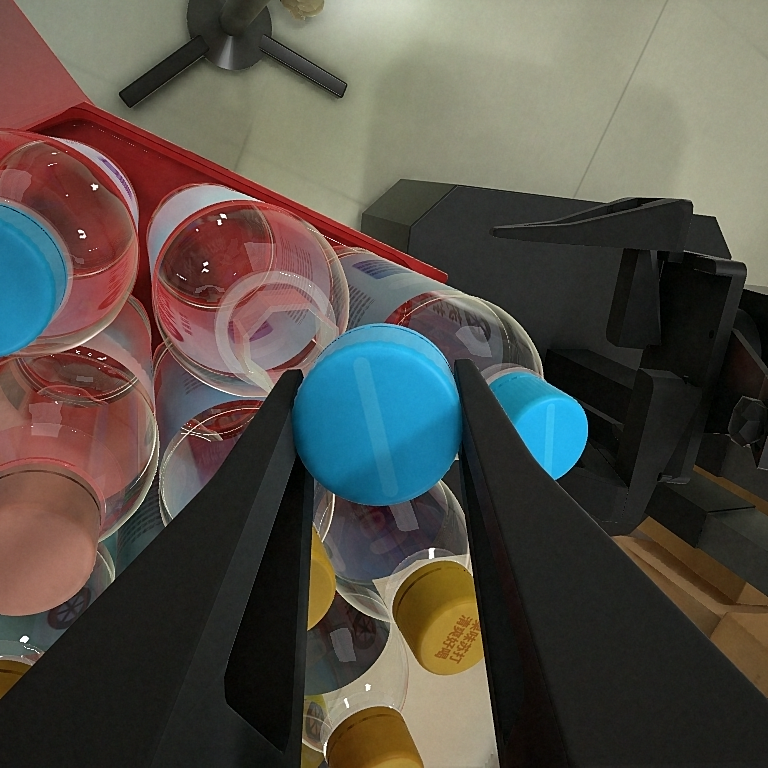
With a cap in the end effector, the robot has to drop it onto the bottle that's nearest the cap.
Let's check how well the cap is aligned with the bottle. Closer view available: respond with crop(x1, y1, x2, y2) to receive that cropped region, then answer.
crop(170, 210, 500, 540)
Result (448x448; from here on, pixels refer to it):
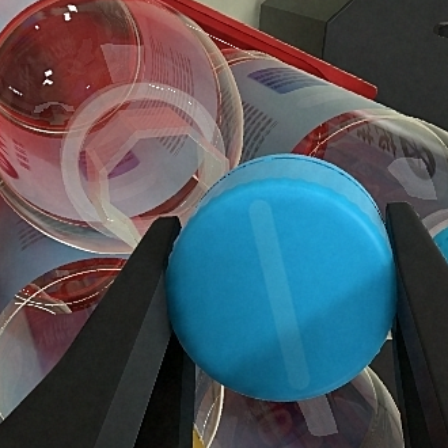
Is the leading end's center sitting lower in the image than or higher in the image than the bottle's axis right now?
lower
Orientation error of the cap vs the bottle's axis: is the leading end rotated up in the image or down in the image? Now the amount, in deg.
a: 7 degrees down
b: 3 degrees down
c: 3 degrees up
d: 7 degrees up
a
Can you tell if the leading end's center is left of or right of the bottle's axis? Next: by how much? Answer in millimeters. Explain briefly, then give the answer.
Leading end at [287, 255], bottle at [167, 192]
Gap along the axis ≈ 31.1 mm
Pushed straight on, it lands at [226, 194]
Its miss has a component of 59.7 px right
Scale that way ≈ 5.58 px/mm
Offset = 59.7 / 5.58 = 10.7 mm
So: 10.7 mm right
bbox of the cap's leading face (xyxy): [186, 154, 389, 351]
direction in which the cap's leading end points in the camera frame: [0.04, -0.23, 0.97]
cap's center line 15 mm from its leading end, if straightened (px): [327, 295]
